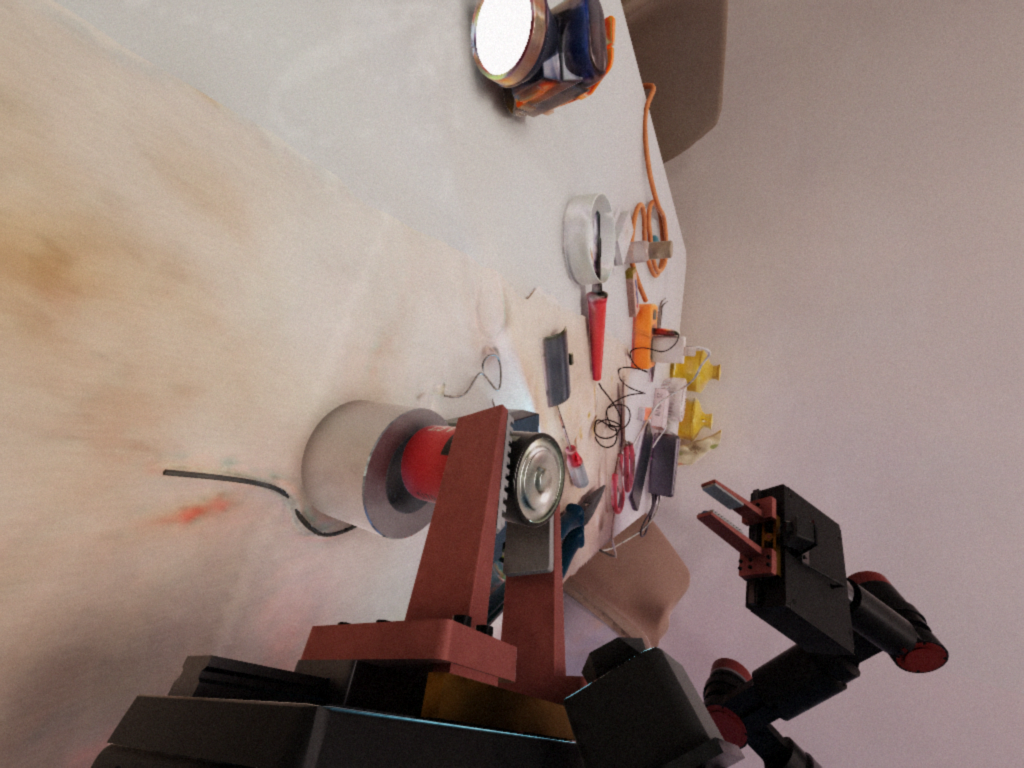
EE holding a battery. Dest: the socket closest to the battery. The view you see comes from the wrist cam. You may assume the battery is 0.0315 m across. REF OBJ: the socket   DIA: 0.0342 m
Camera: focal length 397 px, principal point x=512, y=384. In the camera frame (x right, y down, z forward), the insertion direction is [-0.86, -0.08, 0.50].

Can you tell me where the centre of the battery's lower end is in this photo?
x=430, y=462
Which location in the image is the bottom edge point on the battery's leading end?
x=421, y=499
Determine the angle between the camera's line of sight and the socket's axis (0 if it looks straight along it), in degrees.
49°
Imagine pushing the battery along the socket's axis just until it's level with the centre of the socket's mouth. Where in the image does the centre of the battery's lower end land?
x=422, y=460
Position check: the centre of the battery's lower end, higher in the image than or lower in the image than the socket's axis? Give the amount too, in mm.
higher, 5.6 mm
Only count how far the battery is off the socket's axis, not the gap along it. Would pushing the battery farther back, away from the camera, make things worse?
Yes
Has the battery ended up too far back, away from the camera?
Yes
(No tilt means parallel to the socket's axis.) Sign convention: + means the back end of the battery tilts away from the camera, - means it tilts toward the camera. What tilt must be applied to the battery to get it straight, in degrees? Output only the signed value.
+10
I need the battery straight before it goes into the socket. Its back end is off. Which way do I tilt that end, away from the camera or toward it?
Away from the camera.
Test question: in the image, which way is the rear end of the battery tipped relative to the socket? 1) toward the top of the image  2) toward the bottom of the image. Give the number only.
1
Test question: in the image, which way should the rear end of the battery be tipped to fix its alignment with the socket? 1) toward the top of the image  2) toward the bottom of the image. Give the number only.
2
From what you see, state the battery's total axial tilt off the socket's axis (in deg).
10°
